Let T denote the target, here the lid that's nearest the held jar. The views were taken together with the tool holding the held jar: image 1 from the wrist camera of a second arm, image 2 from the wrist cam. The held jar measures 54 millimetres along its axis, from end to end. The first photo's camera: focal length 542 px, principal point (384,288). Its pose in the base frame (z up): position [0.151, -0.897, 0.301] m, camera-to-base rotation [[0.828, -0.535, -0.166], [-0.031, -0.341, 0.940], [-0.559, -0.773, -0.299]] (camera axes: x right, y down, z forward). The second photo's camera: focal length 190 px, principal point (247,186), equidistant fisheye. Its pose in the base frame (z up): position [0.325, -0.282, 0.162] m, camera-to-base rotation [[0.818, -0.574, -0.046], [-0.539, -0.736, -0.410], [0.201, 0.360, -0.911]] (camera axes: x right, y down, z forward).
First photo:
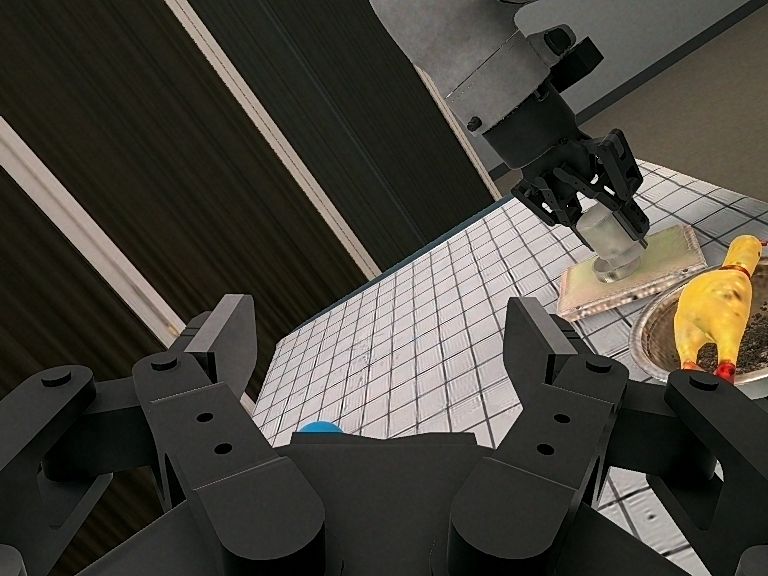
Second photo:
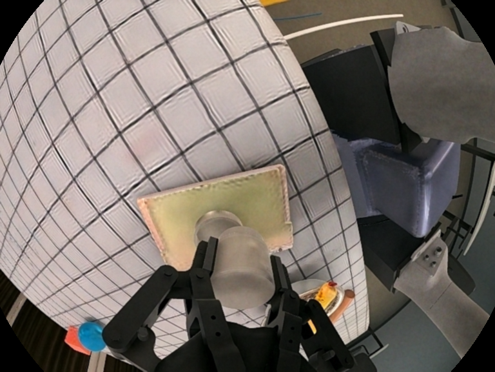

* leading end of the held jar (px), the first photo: (628,252)
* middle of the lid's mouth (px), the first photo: (613,259)
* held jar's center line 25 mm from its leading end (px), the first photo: (613,234)
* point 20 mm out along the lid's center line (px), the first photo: (605,243)
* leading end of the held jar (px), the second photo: (240,245)
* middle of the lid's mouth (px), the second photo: (219,239)
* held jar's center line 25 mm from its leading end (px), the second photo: (240,264)
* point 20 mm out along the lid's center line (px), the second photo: (221,253)
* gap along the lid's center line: 5.2 mm
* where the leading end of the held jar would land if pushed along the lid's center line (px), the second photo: (239,241)
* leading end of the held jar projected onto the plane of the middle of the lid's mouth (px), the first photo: (630,256)
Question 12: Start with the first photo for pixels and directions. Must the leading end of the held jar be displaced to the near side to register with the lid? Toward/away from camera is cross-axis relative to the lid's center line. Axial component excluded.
no
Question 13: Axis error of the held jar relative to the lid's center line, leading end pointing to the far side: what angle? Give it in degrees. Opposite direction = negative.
-3
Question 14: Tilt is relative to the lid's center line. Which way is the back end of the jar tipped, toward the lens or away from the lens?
Away from the lens
